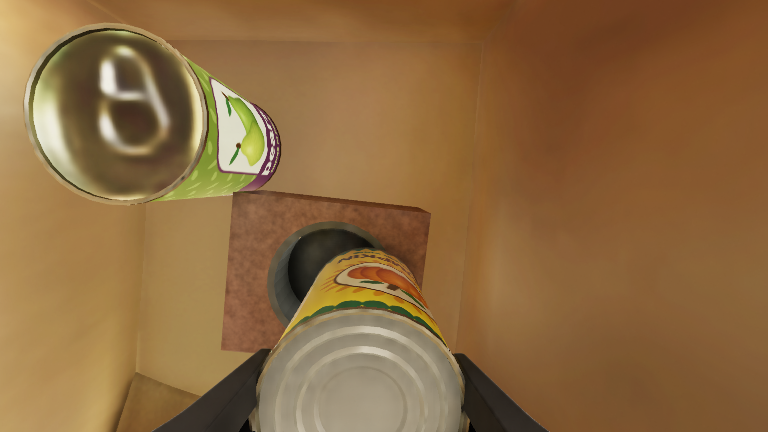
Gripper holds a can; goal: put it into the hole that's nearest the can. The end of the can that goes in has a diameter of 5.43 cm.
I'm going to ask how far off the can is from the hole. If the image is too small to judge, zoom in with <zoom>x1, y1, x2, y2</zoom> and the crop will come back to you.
<zoom>230, 92, 570, 432</zoom>
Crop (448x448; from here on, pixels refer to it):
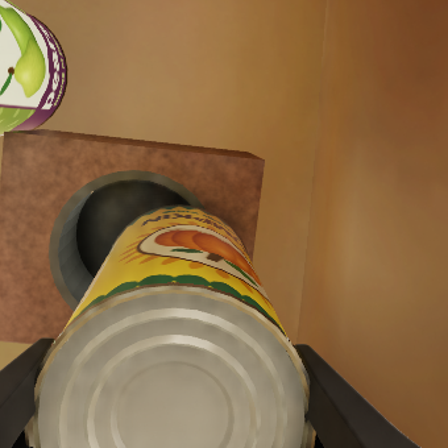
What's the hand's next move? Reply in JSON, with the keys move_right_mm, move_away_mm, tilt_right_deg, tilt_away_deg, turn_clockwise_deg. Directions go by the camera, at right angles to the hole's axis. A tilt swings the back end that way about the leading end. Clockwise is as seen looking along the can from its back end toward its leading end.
{"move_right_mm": -17.9, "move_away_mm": -5.0, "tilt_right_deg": 0, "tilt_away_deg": 0, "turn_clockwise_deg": 0}
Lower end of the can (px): [178, 276]
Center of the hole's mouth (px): [134, 254]
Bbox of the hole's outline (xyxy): [58, 179, 208, 326]
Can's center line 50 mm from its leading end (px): [176, 335]
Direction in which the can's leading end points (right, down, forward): [-0.04, -0.08, 1.00]
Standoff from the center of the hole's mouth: 0.9 mm
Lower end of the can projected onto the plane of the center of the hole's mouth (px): [178, 275]
